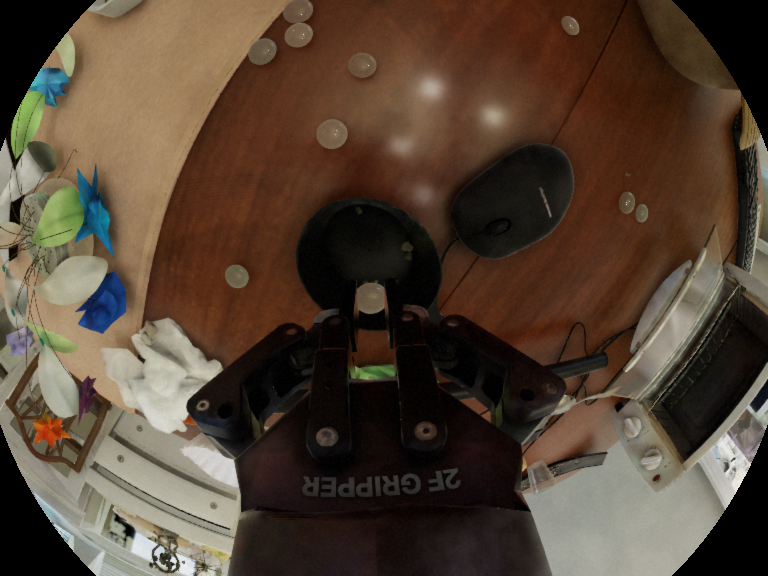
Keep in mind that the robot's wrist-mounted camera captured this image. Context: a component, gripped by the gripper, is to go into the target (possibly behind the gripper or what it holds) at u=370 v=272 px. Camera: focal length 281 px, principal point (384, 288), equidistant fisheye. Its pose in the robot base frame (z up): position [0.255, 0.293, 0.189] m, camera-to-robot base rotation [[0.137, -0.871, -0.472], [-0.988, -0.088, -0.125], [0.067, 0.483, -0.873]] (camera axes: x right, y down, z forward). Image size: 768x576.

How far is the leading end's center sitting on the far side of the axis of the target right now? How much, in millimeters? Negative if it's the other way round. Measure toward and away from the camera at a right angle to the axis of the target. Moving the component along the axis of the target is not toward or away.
+10.0
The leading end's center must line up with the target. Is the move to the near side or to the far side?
Near side
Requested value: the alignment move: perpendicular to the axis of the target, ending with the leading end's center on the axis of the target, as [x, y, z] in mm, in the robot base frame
[10.0, 0.9, 0.0]
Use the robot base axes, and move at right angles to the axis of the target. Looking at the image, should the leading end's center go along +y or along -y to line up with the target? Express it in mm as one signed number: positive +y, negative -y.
+0.9
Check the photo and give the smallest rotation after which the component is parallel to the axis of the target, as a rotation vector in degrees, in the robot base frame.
[-1, 6, 0]
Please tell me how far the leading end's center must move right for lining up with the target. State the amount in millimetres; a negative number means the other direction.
+0.8
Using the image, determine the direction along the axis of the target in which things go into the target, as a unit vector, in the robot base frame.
[0.00, 0.00, -1.00]
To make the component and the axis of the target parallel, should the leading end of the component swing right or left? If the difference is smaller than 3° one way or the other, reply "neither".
neither
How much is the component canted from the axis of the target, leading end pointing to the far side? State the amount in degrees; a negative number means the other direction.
-6
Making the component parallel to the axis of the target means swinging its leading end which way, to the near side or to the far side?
Far side
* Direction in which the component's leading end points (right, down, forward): [-0.07, -0.57, 0.82]
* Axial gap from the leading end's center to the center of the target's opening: 8.2 mm
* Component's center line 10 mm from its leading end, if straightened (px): (371, 303)
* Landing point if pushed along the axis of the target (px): (370, 287)
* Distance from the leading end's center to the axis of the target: 10.0 mm
